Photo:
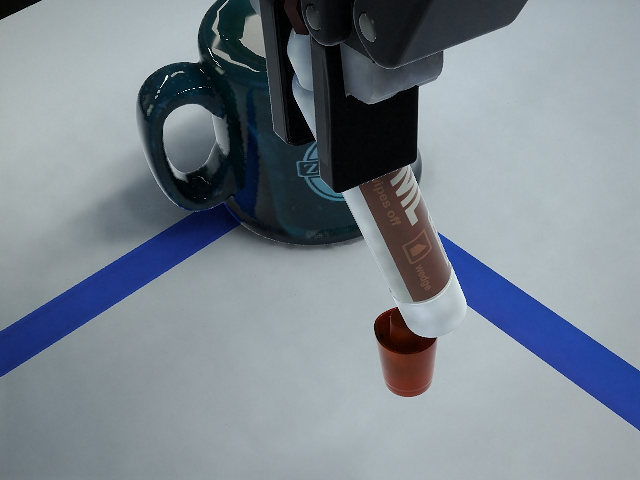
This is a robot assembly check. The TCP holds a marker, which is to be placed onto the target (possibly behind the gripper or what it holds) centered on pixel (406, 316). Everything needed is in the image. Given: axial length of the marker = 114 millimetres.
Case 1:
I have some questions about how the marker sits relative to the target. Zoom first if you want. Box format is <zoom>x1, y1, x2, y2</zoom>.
<zoom>350, 230, 500, 380</zoom>
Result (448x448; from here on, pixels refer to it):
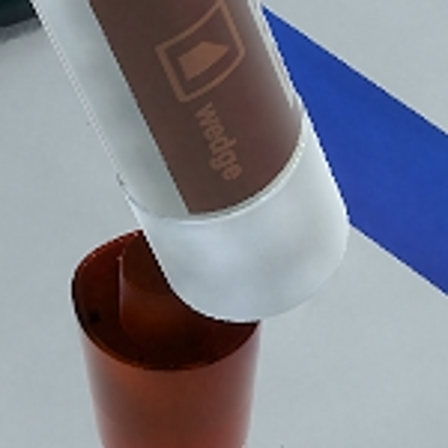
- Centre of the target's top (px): [167, 259]
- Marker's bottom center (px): [255, 241]
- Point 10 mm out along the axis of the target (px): [165, 189]
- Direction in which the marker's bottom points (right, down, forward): [0.33, 0.60, 0.73]
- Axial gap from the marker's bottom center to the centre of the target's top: 5.1 mm
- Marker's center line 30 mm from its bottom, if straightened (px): [255, 12]
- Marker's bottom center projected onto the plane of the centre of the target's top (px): [255, 277]

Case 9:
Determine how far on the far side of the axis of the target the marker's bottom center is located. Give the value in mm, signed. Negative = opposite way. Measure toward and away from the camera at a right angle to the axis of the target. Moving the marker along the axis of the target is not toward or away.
-2.3

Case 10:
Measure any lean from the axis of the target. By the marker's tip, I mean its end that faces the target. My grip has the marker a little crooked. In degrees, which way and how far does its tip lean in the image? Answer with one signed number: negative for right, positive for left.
-14°

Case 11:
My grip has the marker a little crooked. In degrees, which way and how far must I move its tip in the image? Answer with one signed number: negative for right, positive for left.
14°

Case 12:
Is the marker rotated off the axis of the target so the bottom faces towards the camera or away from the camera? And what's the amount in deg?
Away, 6°

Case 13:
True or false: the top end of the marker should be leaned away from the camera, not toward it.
True
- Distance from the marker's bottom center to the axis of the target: 8.5 mm
